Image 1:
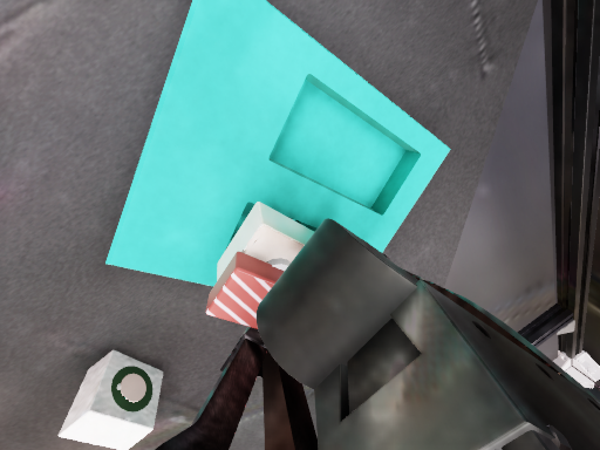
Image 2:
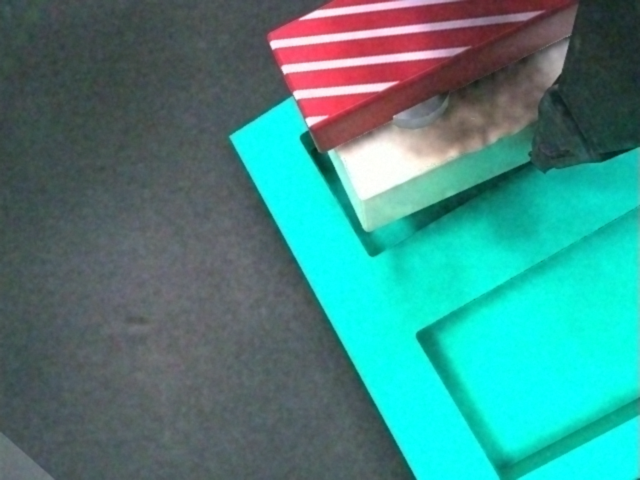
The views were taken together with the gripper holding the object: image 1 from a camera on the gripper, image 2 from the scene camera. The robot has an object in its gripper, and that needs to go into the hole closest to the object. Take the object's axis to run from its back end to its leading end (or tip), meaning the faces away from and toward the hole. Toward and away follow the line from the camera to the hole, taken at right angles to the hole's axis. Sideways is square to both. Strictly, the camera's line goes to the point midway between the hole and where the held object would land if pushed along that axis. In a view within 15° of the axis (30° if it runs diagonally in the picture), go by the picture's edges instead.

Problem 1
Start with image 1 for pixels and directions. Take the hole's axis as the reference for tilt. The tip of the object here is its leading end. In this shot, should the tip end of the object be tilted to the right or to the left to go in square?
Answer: It should be tilted to the left.
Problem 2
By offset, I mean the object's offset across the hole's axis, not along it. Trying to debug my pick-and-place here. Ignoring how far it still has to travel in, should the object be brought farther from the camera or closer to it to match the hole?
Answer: Farther
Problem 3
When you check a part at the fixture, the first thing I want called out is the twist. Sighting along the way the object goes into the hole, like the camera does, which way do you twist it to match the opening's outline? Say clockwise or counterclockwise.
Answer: counterclockwise
